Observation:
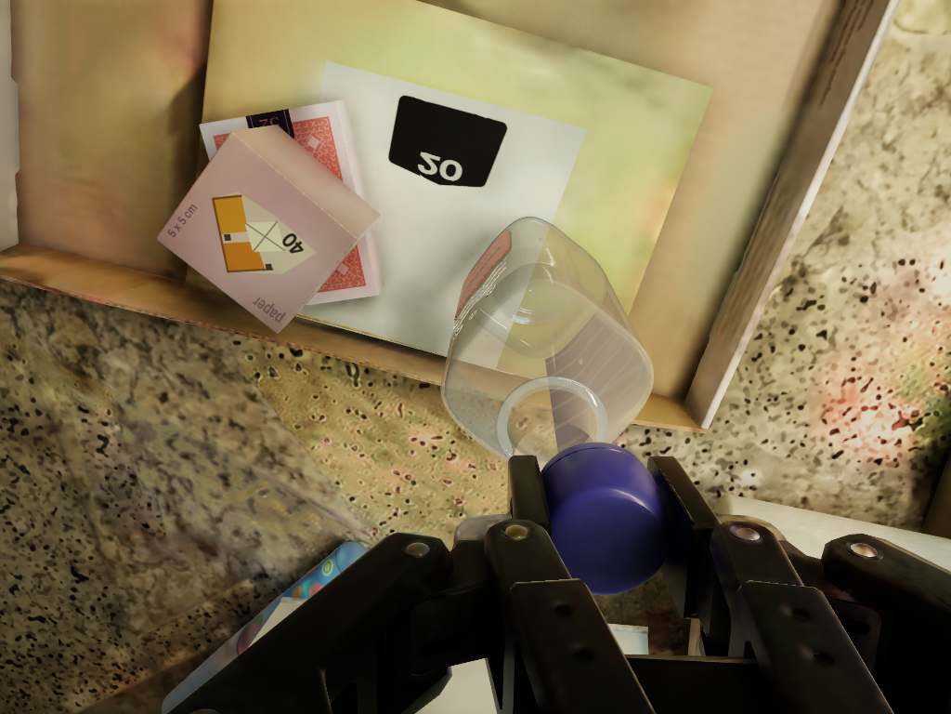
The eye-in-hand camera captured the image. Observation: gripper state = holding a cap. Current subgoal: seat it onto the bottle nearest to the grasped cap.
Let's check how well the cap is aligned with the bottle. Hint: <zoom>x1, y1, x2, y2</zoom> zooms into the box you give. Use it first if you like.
<zoom>420, 350, 700, 630</zoom>
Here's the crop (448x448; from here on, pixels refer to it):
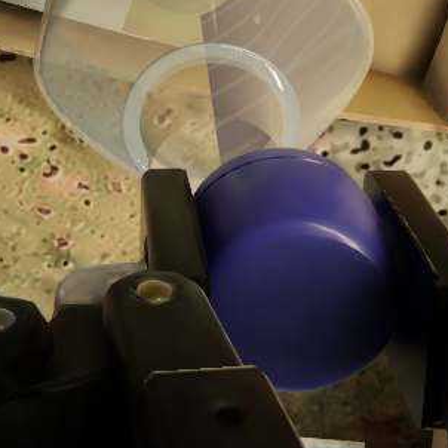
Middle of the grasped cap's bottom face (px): (275, 227)
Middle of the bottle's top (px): (217, 177)
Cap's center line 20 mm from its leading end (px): (296, 306)
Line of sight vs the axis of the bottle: 31°
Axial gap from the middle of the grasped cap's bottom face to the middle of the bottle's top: 15 mm
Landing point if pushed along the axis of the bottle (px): (264, 176)
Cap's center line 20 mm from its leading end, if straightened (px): (292, 308)
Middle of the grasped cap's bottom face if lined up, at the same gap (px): (224, 227)
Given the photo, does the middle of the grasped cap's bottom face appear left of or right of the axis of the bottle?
Right
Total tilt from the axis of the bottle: 2°
